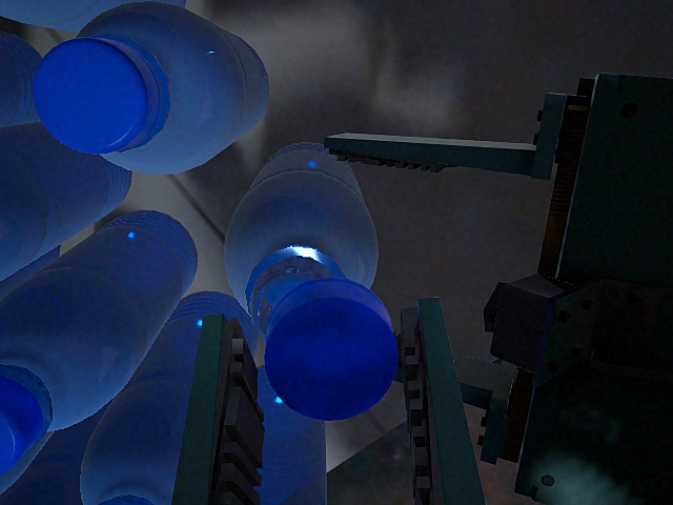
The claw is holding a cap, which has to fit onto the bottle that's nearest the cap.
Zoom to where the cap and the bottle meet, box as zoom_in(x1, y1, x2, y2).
zoom_in(200, 160, 450, 410)
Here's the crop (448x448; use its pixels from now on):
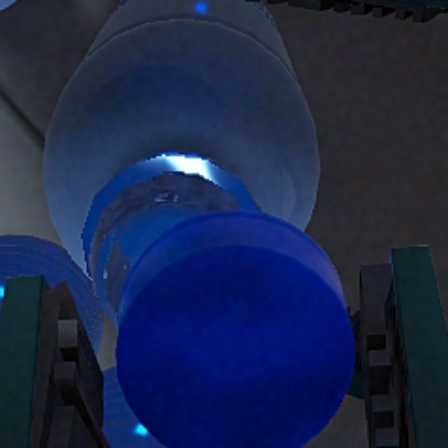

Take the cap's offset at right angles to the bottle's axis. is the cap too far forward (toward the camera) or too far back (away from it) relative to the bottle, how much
too far forward, 6.5 mm

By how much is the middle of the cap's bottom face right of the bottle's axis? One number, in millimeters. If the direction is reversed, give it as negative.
+8.6

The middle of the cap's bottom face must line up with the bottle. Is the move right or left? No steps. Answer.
Left
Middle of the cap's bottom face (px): [232, 316]
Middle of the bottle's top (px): [172, 278]
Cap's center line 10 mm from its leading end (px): [235, 351]
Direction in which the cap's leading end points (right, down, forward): [-0.04, -0.28, 0.96]
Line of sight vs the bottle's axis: 22 degrees
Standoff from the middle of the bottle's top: 28.5 mm
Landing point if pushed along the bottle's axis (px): [229, 241]
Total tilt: 1 degree
